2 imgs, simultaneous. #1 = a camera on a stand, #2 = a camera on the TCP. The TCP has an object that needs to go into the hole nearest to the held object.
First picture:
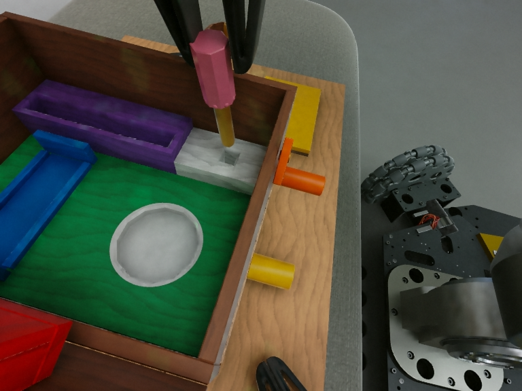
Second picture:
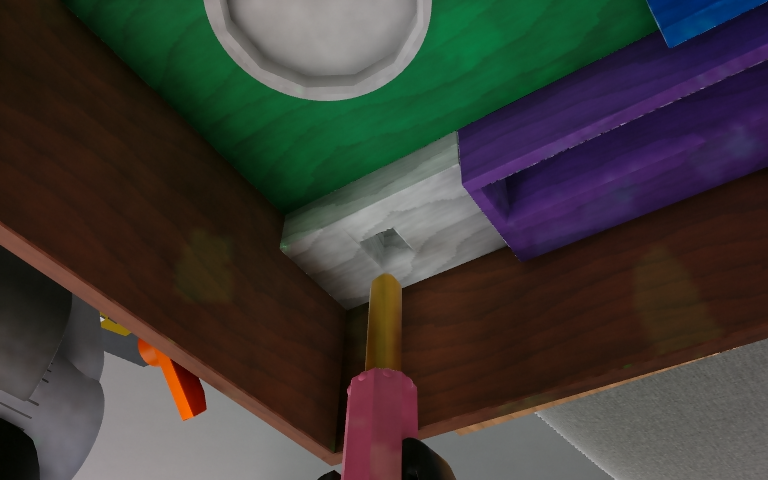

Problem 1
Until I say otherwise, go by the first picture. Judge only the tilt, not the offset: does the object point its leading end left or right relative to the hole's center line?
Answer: right
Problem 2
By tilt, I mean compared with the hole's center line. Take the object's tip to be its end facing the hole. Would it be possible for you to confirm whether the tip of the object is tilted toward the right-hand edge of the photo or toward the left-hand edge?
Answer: It is tilted toward the right-hand edge.
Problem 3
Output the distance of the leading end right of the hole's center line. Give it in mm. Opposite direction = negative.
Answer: -0.2
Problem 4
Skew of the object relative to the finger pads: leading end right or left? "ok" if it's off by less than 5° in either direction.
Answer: ok
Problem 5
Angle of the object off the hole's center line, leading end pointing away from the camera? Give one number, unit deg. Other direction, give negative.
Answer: 5
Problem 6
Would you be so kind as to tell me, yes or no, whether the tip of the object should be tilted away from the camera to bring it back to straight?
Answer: No
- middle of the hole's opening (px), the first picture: [229, 156]
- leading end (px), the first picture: [228, 144]
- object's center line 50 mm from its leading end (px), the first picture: [210, 46]
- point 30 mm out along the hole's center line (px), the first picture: [229, 109]
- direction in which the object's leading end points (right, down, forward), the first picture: [0.01, 0.44, 0.90]
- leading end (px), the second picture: [386, 278]
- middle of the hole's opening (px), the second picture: [387, 247]
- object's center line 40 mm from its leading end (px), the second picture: [380, 443]
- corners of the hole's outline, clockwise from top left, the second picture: [360, 243], [393, 228], [414, 252], [382, 265]
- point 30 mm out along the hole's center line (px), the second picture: [383, 367]
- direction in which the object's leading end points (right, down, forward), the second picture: [0.02, -0.60, 0.80]
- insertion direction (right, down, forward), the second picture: [0.03, -0.72, 0.70]
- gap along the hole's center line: 8.9 mm
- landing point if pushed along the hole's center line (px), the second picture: [387, 246]
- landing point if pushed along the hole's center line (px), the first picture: [228, 156]
